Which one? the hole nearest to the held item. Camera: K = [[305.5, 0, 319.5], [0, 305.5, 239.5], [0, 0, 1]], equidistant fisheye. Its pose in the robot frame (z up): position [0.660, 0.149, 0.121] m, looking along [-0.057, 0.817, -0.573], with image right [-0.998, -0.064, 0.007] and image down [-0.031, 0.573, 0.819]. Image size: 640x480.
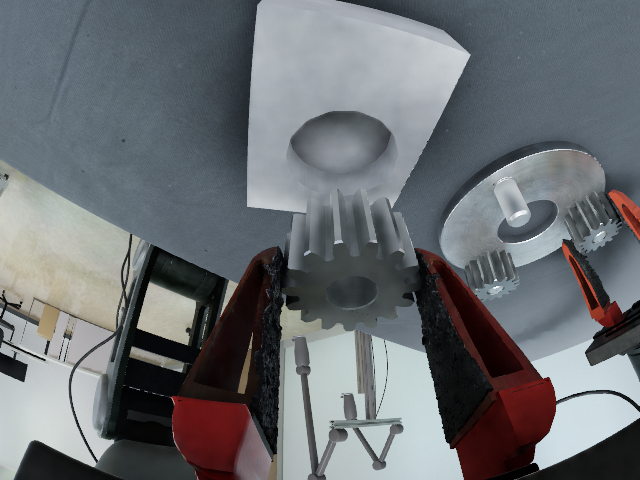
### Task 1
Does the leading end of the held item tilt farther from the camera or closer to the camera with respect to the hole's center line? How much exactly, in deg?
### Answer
farther, 14°

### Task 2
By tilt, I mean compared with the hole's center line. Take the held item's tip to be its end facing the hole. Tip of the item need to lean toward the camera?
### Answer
Yes

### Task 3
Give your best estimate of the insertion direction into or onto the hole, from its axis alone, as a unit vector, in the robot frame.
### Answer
[0.00, 0.00, -1.00]

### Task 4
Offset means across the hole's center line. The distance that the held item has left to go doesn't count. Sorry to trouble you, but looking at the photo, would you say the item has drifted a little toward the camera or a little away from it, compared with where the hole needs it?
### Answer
away

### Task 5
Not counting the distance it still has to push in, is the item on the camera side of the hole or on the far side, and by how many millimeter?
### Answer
On the far side, 11.3 mm.

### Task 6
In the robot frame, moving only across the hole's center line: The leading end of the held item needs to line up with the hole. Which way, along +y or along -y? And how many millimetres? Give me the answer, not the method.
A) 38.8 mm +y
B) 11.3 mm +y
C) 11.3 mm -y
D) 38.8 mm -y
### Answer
C

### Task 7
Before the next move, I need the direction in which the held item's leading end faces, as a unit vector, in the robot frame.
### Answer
[-0.02, 0.24, -0.97]

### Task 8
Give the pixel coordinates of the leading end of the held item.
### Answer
[346, 238]

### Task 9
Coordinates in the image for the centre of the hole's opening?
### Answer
[342, 158]

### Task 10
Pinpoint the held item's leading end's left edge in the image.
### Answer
[287, 243]

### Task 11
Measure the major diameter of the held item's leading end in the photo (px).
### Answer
118 px

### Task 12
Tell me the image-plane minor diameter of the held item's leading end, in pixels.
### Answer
90 px

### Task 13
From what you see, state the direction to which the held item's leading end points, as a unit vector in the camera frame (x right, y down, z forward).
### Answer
[0.00, -0.66, 0.75]

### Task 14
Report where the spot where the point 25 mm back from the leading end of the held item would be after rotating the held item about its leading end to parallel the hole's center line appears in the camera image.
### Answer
[351, 304]

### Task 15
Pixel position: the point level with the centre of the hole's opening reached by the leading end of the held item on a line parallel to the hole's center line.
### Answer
[342, 178]

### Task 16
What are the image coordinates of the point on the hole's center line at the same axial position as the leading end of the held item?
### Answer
[347, 218]

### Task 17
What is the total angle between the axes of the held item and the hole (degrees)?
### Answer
14°

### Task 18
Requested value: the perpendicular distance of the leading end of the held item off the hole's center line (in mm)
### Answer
11.3 mm
